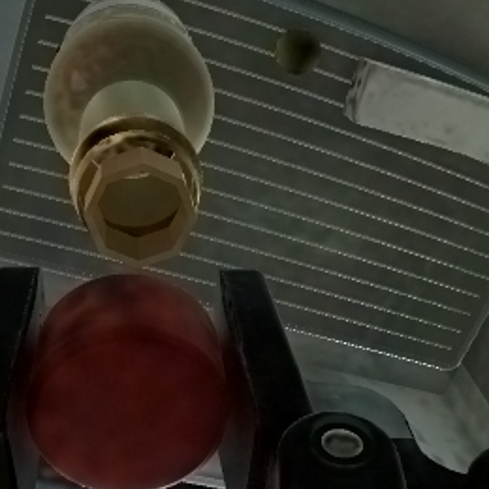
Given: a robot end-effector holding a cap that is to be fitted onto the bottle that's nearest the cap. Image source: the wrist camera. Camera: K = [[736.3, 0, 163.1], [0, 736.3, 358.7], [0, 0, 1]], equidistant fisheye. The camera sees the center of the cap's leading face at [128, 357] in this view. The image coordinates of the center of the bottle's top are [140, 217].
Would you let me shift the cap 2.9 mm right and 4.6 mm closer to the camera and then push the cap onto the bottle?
Yes. It's already straight, so go ahead.
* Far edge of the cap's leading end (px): [132, 430]
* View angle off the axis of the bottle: 22°
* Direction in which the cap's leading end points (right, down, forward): [-0.06, -0.54, 0.84]
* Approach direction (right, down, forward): [-0.06, -0.54, 0.84]
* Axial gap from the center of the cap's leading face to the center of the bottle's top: 37.1 mm
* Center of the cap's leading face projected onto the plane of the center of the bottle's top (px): [124, 242]
